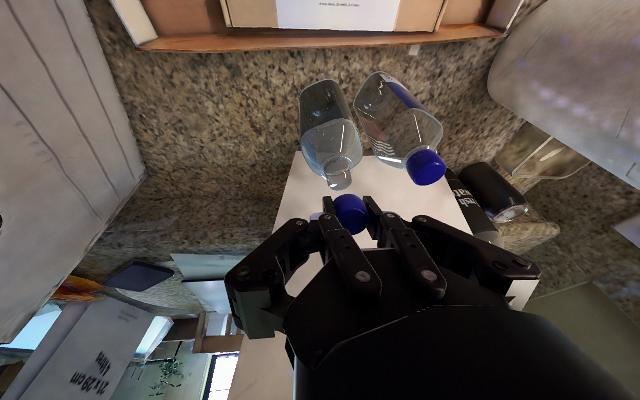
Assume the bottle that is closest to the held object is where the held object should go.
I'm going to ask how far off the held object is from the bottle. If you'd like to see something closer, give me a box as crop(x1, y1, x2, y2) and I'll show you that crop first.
crop(290, 150, 390, 250)
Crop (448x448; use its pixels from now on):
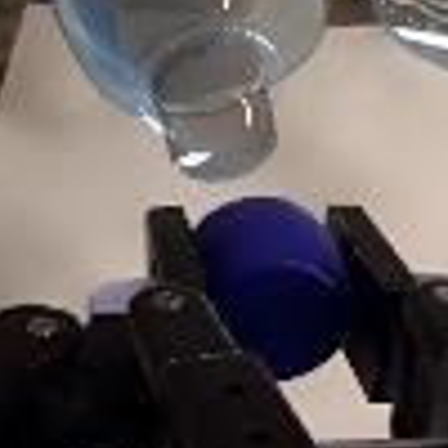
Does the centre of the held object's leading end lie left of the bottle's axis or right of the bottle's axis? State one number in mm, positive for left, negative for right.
-1.2
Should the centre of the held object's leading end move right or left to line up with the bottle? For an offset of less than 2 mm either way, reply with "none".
none
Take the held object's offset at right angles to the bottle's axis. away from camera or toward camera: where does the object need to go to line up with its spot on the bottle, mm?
toward camera, 6.8 mm
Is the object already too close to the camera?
No
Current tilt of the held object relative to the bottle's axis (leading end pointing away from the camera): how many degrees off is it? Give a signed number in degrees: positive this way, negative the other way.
15
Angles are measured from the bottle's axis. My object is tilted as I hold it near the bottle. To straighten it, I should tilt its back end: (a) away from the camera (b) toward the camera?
a
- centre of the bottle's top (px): (222, 144)
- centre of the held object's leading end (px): (253, 255)
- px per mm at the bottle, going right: 4.8
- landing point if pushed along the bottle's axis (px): (233, 165)
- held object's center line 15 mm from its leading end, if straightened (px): (267, 319)
